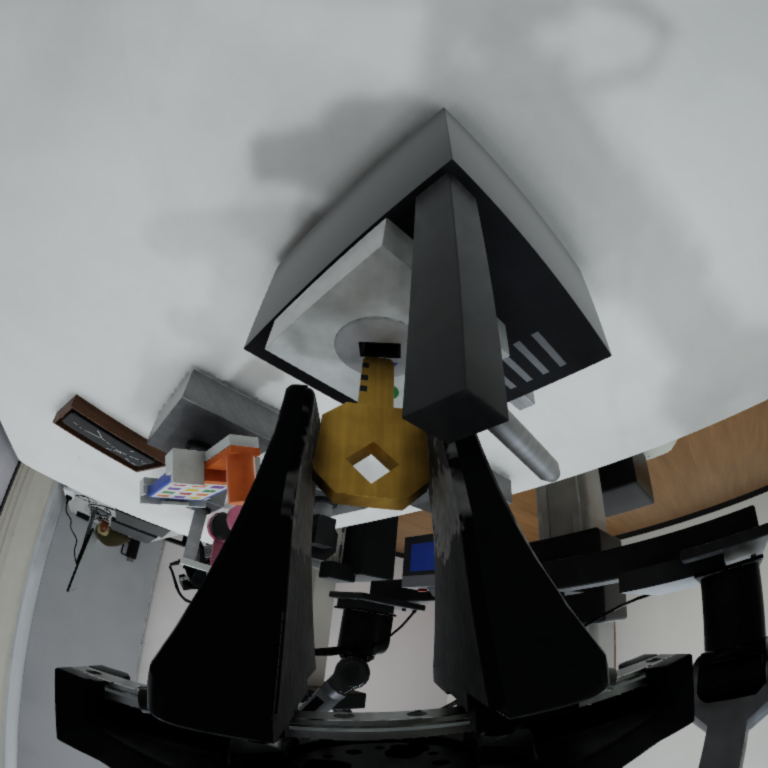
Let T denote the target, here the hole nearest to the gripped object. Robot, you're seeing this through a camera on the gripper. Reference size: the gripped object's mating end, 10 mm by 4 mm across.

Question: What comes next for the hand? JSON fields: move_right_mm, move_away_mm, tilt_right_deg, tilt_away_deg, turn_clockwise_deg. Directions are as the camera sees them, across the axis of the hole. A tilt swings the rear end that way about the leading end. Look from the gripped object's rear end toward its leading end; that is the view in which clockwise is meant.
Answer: {"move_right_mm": 0.2, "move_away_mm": -2.8, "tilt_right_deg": -2, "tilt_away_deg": 15, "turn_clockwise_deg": -9}
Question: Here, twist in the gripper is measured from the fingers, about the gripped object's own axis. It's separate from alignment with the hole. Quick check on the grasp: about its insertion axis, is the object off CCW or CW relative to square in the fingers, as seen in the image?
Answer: CW
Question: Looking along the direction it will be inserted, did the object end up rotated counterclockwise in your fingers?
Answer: No
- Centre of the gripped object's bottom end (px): [378, 359]
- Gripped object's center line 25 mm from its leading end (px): [374, 413]
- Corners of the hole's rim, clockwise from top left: [360, 343], [398, 344], [398, 356], [362, 355]
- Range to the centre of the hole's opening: 12.8 cm
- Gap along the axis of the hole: 1.8 mm
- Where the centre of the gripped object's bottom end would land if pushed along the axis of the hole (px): [378, 355]
